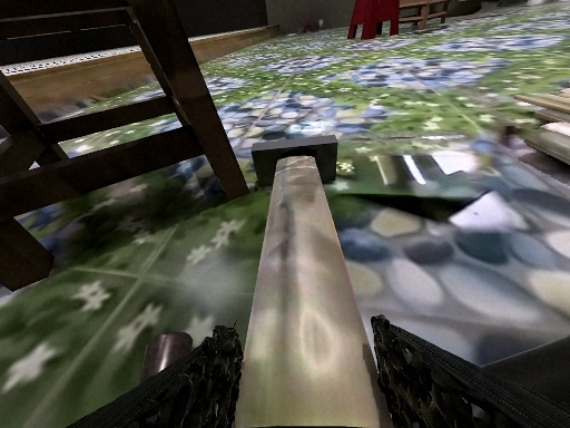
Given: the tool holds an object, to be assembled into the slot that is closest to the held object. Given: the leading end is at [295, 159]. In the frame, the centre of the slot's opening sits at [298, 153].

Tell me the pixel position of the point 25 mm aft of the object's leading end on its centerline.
[296, 166]
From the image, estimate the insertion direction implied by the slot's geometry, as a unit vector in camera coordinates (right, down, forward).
[0.00, -0.68, 0.73]
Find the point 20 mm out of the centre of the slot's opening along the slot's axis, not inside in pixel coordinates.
[299, 160]
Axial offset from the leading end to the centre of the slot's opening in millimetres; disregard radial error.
Can't tell exactly at this size: about 0 to 14 mm. A closer look would settle it.
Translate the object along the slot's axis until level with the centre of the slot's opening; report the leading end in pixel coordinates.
[295, 156]
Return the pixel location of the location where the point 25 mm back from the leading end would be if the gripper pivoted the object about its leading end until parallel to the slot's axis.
[296, 170]
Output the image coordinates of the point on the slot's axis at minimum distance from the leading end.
[299, 156]
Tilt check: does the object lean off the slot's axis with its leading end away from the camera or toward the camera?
Away
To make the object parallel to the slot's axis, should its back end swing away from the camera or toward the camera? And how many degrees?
11° away
